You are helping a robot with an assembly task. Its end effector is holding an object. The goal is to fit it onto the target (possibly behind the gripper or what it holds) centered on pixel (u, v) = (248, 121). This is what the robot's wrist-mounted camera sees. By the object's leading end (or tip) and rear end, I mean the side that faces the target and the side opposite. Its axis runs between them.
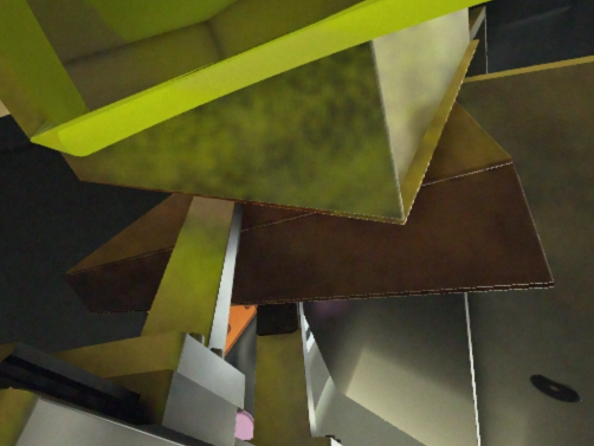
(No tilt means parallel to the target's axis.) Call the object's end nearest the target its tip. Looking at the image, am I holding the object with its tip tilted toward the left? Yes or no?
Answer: Yes

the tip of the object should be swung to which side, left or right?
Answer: right

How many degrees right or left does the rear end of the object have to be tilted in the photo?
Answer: 7° left.

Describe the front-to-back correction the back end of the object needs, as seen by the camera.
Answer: Leaning away from the camera

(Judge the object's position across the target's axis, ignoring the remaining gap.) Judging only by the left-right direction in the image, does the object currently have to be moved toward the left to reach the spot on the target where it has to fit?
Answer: No
